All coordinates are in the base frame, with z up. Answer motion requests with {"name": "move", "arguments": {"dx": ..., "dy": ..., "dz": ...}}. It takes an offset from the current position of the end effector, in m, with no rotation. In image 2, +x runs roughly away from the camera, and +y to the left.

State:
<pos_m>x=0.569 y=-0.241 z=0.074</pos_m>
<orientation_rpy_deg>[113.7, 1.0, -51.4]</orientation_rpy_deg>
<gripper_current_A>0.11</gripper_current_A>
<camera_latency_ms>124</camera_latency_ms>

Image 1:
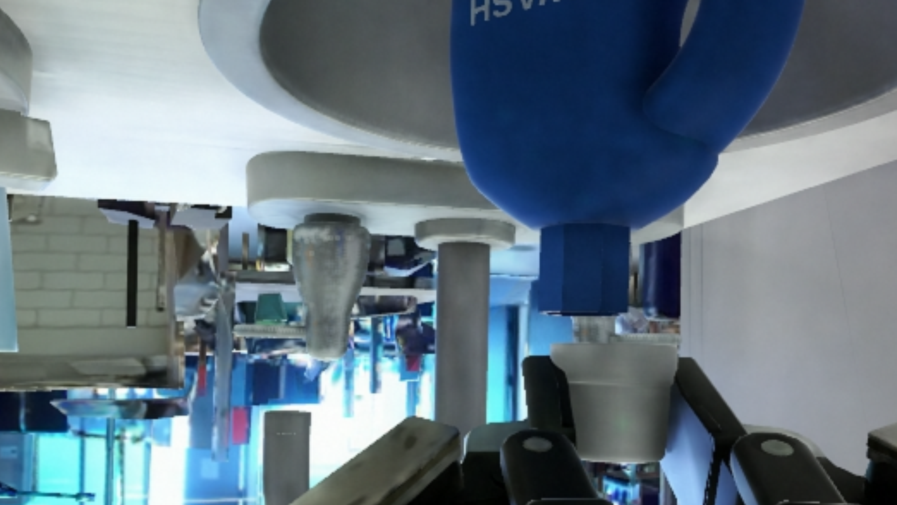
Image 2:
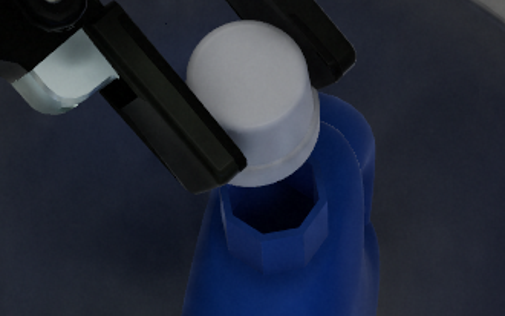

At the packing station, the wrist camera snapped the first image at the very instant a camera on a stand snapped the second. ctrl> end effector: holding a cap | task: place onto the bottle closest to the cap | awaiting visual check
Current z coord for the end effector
0.074 m

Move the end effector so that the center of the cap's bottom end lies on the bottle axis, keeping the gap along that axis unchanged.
{"name": "move", "arguments": {"dx": -0.011, "dy": -0.003, "dz": 0.000}}

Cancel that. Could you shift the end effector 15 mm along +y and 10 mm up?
{"name": "move", "arguments": {"dx": 0.000, "dy": 0.015, "dz": 0.010}}
